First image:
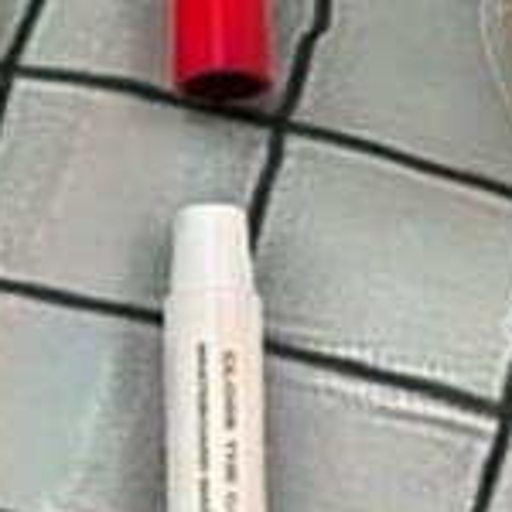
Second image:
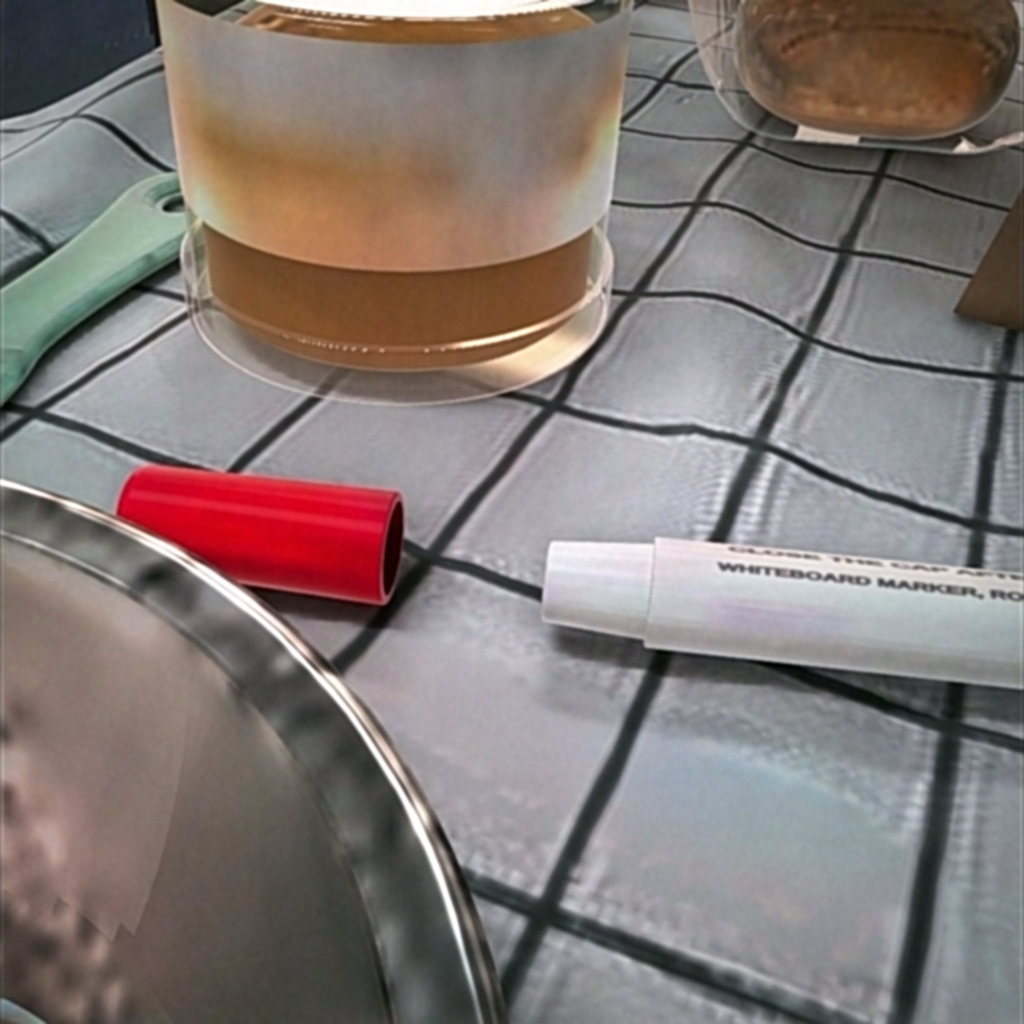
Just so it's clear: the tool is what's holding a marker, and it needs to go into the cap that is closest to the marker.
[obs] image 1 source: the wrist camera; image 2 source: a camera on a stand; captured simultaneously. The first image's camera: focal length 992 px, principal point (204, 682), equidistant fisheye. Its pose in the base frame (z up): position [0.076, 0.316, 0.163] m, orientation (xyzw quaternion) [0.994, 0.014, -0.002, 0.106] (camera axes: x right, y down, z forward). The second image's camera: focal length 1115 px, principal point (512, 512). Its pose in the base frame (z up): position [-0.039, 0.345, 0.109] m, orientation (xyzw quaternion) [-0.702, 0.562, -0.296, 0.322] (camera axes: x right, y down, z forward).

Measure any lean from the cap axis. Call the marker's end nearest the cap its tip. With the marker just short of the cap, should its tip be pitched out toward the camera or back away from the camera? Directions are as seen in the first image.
Out toward the camera

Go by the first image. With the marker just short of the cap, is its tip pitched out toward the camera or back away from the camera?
Back away from the camera
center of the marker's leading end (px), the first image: (210, 213)
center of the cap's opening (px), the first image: (223, 86)
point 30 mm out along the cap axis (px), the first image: (229, 262)
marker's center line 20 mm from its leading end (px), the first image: (213, 335)
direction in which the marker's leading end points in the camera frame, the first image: [-0.02, -0.99, -0.17]
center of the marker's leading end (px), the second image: (546, 581)
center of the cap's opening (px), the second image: (393, 548)
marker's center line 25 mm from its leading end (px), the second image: (731, 600)
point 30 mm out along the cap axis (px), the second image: (606, 575)
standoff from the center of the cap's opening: 21.9 mm
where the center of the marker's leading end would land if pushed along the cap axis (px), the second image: (388, 560)
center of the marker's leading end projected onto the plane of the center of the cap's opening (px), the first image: (206, 87)
